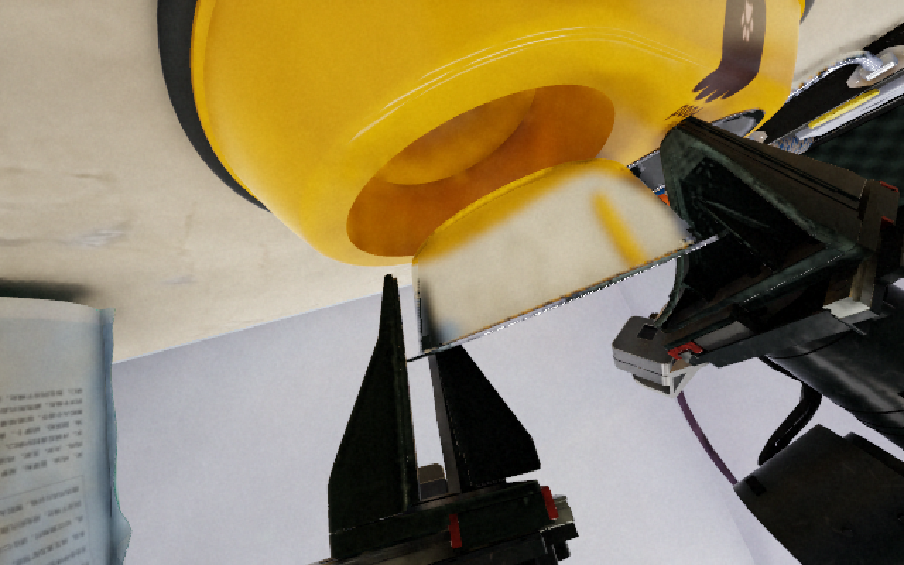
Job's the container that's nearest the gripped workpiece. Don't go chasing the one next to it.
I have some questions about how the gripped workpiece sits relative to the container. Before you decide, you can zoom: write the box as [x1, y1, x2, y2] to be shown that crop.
[310, 0, 830, 520]
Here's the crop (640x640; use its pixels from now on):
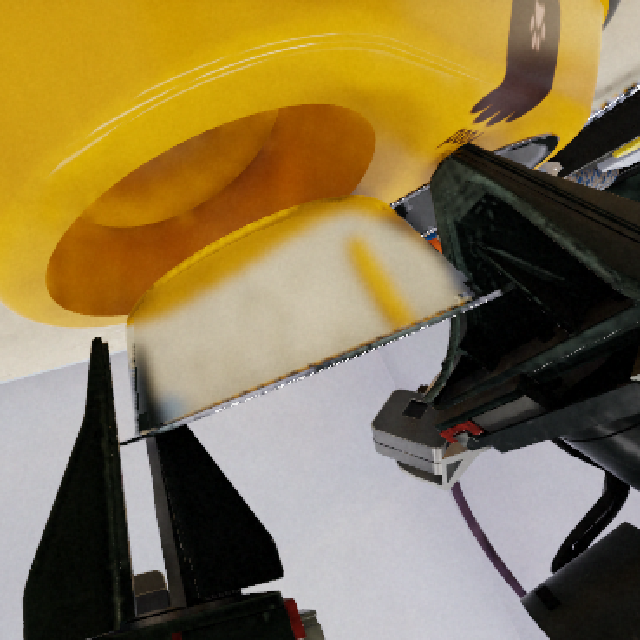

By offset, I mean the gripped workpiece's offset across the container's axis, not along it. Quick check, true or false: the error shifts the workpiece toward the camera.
False
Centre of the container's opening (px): [208, 245]
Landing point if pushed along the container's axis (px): [228, 239]

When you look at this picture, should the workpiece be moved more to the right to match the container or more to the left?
left
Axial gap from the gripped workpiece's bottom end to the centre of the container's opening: 15.7 mm
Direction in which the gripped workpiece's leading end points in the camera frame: [-0.37, -0.91, 0.16]
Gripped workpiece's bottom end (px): [244, 274]
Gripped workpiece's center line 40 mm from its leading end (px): [287, 368]
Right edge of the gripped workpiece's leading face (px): [366, 215]
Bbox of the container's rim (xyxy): [46, 105, 375, 316]
